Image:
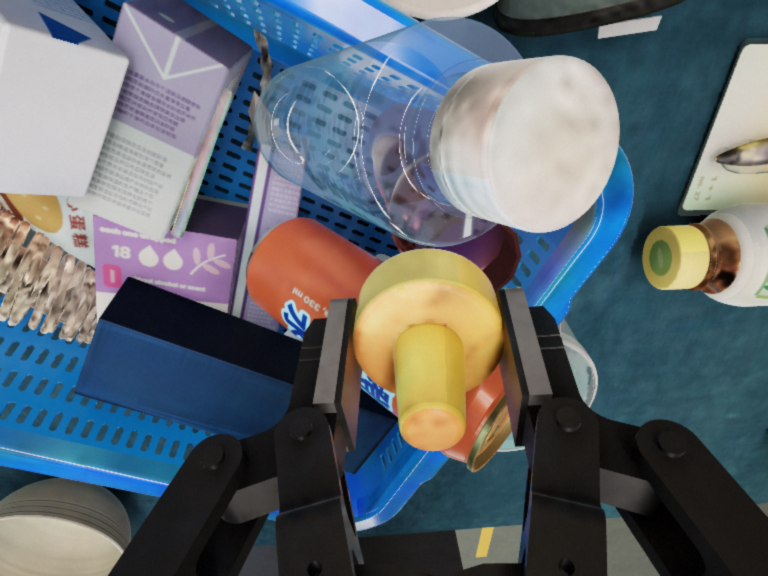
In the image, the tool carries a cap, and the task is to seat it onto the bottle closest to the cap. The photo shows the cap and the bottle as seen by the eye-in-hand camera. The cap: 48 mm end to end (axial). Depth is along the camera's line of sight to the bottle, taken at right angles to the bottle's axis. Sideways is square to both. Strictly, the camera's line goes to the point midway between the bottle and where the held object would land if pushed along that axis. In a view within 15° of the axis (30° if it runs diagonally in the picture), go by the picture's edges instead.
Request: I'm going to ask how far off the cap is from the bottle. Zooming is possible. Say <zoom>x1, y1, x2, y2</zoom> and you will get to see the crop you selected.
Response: <zoom>270, 160, 600, 490</zoom>
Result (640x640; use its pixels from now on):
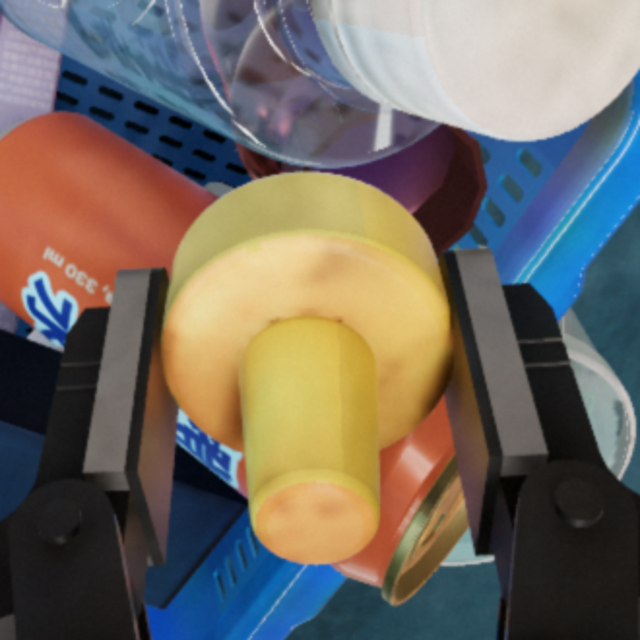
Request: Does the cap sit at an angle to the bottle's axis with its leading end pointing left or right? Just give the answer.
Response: right
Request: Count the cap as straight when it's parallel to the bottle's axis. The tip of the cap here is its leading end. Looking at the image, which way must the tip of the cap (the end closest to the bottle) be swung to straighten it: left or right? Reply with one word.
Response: left
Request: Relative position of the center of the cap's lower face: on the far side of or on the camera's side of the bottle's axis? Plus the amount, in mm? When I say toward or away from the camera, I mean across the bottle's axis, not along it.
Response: camera's side, 7.8 mm
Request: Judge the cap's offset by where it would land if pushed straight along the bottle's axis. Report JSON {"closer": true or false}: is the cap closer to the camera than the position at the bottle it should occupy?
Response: {"closer": true}
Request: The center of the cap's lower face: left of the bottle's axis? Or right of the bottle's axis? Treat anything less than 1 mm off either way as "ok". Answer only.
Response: left
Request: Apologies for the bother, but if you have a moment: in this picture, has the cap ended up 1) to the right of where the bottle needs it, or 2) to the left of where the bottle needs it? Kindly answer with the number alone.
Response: 2
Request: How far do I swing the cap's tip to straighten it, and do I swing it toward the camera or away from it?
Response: 3.0°, toward the camera
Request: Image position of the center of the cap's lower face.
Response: (303,284)
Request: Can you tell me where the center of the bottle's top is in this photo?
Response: (391,196)
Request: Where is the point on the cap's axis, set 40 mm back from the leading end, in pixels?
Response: (312,475)
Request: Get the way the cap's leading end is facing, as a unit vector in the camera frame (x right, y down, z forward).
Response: [0.04, -0.53, 0.84]
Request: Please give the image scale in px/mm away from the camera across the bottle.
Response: 4.7
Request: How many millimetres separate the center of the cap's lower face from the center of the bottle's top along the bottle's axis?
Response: 27.3 mm
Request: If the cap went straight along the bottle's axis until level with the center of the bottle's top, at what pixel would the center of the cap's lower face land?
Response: (280,197)
